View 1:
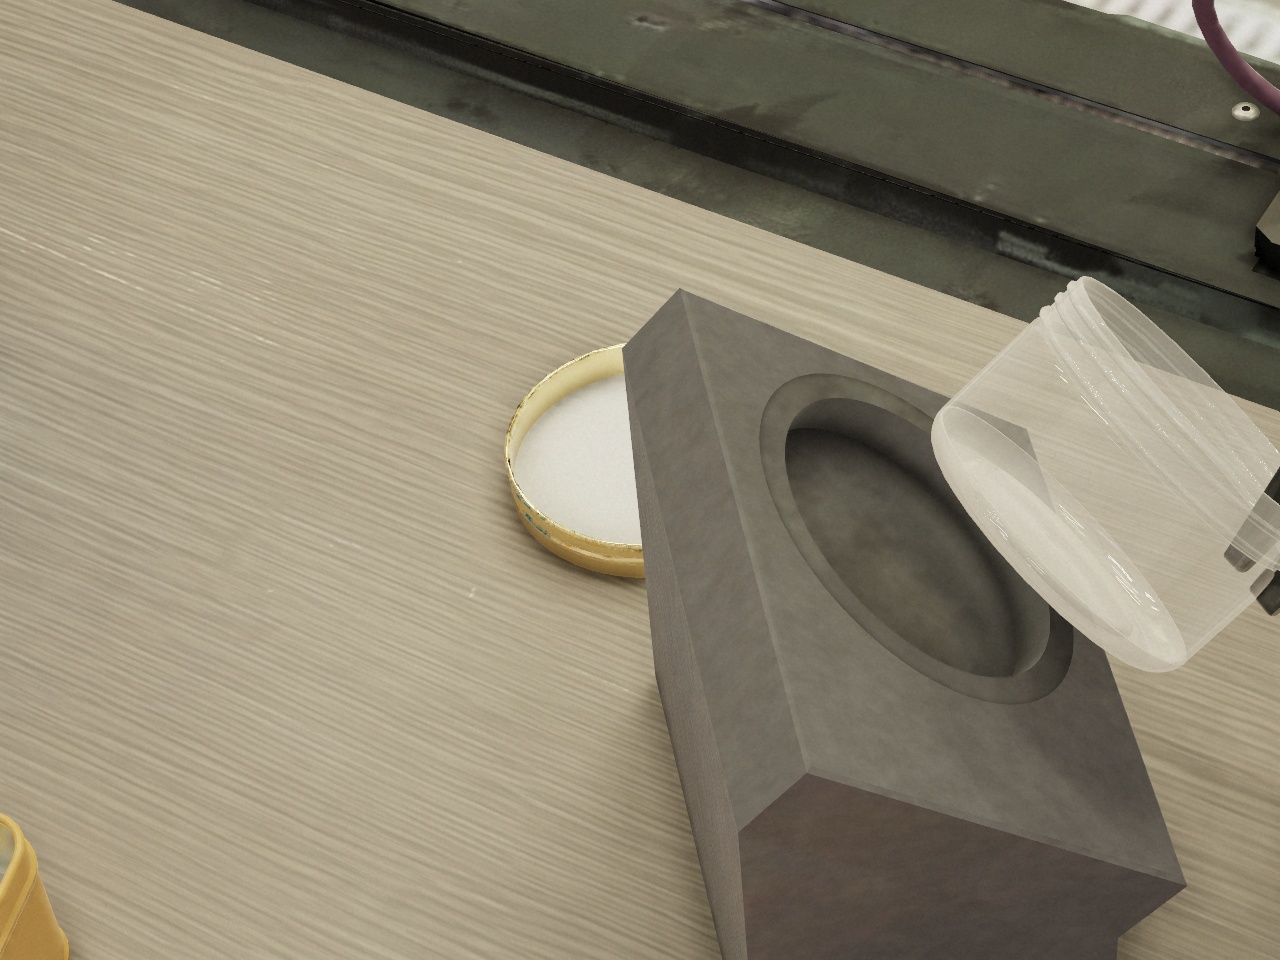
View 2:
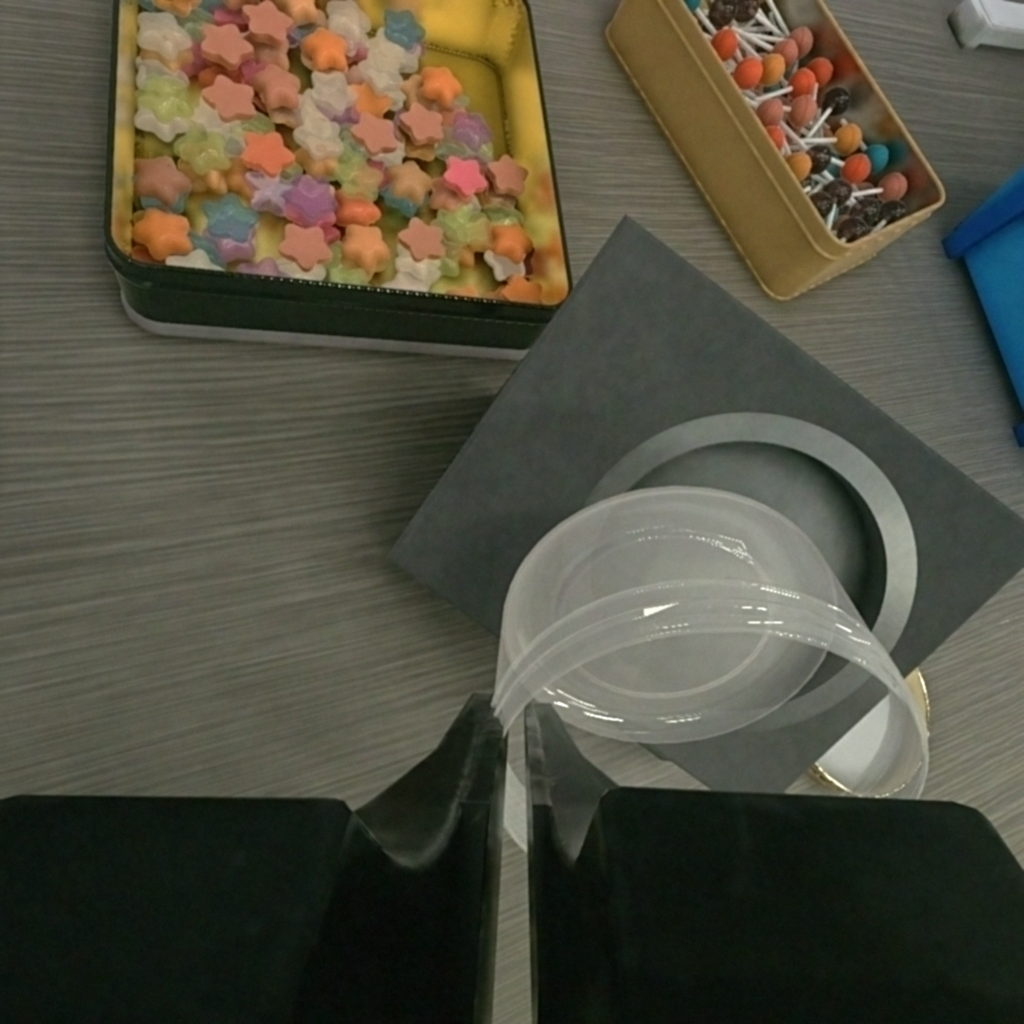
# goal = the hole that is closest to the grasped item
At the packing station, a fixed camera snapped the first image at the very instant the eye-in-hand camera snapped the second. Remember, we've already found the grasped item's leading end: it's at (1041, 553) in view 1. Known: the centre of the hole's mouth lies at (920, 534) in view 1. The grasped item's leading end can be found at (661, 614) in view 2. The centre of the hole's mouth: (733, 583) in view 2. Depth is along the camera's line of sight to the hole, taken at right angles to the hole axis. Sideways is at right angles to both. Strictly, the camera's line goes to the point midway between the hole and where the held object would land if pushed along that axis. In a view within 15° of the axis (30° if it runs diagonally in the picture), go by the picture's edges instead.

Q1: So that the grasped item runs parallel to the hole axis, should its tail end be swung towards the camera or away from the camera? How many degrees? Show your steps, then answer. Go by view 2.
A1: If it were straight, the grasped item would be seen about 24° from end-on
It's seen about 41° from end-on
Its tail end leans 41 - 24 = 17° away from the camera, so its leading end points towards the camera
=> Towards, 17 degrees
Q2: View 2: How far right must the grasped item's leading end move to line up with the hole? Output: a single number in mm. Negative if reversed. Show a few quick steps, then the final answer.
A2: Leading end at (661, 614), hole at (733, 583)
Gap along the axis ≈ 21.9 mm
Pushed straight in, it lands at (653, 583)
Its miss has a component of 74.0 px left
Scale that way ≈ 3.52 px/mm
Offset = 74.0 / 3.52 = 21.0 mm
=> 21.0
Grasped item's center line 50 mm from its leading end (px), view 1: (1198, 408)
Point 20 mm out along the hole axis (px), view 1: (974, 484)
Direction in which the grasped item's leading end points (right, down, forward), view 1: [-0.68, 0.67, 0.28]
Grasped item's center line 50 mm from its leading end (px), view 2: (697, 781)
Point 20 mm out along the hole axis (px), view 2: (750, 611)
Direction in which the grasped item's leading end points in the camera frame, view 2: [0.06, -0.51, 0.86]
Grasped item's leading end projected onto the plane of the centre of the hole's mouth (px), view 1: (980, 606)
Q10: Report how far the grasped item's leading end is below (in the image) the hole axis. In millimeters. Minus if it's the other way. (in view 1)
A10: 22.6
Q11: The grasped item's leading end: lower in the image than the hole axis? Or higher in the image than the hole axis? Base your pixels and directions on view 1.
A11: Lower
